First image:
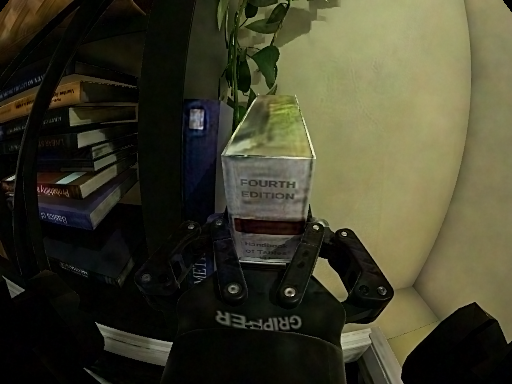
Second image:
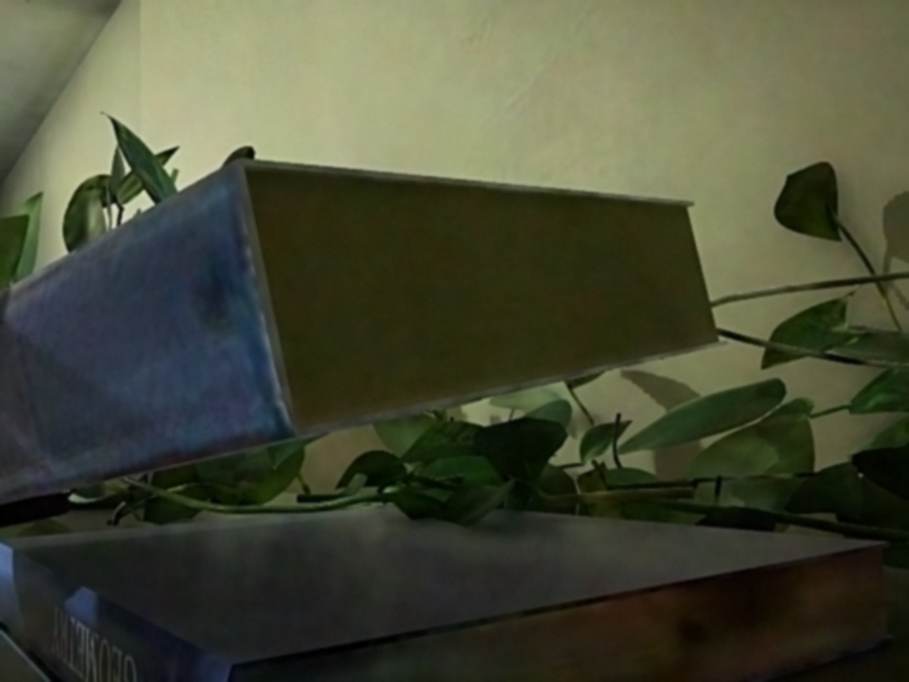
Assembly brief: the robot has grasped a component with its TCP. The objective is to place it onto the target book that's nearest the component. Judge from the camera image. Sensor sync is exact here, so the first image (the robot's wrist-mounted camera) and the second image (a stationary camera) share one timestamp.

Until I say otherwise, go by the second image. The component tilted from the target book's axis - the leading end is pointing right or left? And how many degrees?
right, 10.6°
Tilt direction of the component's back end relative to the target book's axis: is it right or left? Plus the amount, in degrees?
left, 10.6°
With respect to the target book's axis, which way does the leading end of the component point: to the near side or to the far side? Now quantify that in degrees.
far side, 0.1°
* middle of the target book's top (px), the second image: (378, 541)
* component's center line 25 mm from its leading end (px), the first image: (271, 207)
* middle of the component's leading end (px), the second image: (295, 439)
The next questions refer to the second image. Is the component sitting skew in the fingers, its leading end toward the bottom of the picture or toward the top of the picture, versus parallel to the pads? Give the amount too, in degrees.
down, 88.5°
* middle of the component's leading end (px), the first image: (251, 206)
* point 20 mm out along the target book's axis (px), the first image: (238, 206)
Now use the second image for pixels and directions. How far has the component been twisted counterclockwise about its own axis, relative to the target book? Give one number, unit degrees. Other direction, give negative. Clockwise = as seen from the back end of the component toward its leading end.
15.5
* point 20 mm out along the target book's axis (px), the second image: (377, 482)
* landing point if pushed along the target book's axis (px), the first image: (221, 204)
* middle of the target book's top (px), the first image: (223, 205)
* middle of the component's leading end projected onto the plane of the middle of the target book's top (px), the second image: (297, 545)
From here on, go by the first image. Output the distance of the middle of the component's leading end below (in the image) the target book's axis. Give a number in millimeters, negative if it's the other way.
-0.8
